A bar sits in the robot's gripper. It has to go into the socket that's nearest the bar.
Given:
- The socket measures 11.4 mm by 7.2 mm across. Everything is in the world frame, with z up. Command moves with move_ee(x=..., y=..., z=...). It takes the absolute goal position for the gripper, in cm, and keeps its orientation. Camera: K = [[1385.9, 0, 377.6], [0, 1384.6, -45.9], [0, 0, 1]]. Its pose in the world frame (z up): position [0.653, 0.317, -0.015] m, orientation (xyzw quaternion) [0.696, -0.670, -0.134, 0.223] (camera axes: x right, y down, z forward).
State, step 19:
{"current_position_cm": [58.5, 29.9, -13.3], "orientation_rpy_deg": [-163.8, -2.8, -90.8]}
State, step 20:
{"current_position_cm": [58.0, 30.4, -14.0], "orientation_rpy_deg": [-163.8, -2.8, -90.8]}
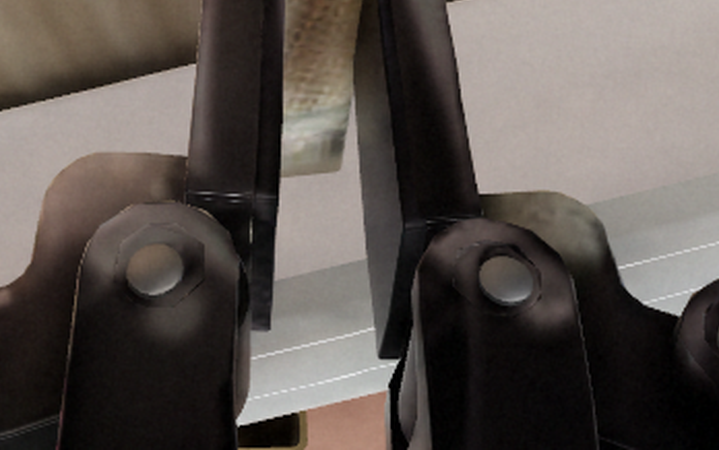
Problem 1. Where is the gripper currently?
[58.0, 30.4, -14.0]
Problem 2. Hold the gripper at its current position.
move_ee(x=58.0, y=30.4, z=-14.0)
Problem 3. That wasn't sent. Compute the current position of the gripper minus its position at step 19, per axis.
[-0.5, 0.5, -0.7]
